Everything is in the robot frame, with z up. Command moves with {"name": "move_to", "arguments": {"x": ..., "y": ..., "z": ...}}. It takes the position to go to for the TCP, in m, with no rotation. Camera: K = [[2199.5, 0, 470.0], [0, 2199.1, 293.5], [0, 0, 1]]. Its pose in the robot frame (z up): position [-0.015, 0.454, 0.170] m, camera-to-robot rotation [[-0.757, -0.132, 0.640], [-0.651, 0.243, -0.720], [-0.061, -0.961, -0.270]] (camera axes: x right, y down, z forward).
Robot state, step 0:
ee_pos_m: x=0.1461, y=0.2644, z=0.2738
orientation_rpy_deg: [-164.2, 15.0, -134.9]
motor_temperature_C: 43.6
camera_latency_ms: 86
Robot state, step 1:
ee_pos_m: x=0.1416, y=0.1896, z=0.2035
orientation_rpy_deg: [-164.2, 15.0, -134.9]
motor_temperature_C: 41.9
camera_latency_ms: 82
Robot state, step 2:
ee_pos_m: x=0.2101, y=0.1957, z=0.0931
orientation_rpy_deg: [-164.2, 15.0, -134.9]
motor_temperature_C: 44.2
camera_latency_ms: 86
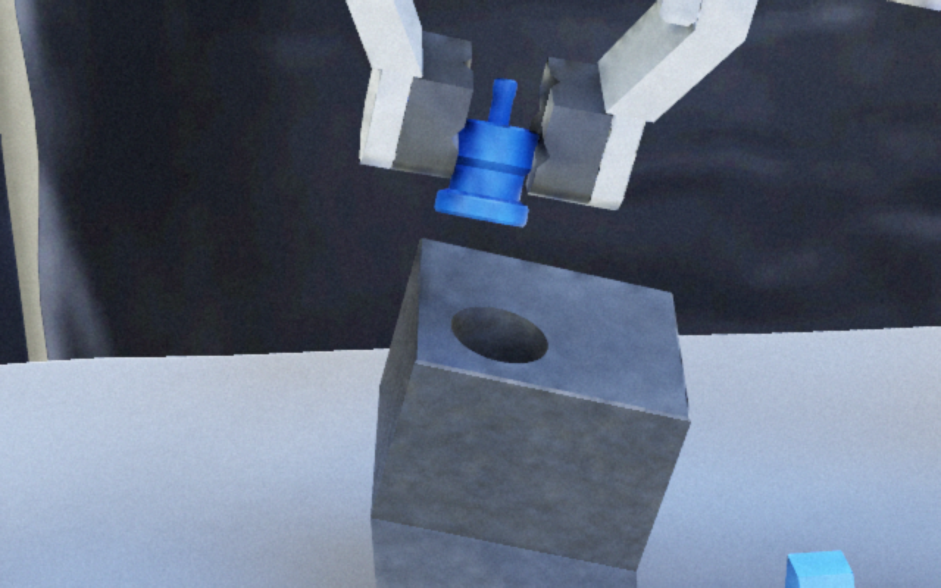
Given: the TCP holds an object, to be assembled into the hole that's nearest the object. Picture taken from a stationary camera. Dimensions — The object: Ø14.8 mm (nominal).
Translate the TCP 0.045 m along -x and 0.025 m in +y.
{"name": "move_to", "arguments": {"x": 0.1651, "y": 0.2207, "z": 0.0931}}
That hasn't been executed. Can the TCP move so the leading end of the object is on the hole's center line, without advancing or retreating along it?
{"name": "move_to", "arguments": {"x": 0.2017, "y": 0.1945, "z": 0.0895}}
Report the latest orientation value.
[-164.2, 15.0, -134.9]
